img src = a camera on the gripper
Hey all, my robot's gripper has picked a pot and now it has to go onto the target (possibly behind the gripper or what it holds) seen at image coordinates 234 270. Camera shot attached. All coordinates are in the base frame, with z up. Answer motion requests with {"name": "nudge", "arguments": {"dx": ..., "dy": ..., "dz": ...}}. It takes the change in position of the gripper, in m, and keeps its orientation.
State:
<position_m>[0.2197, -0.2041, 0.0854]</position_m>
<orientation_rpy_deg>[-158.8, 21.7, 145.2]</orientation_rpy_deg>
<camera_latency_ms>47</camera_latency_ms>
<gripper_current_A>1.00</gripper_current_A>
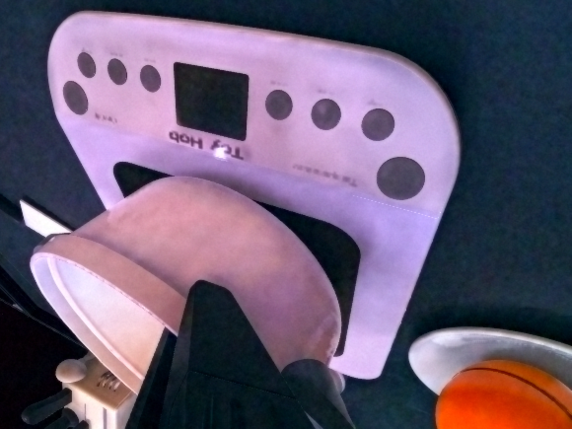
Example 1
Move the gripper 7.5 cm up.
{"name": "nudge", "arguments": {"dx": 0.0000, "dy": 0.0000, "dz": 0.0750}}

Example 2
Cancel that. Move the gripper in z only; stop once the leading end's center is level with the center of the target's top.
{"name": "nudge", "arguments": {"dx": 0.0000, "dy": 0.0000, "dz": -0.0113}}
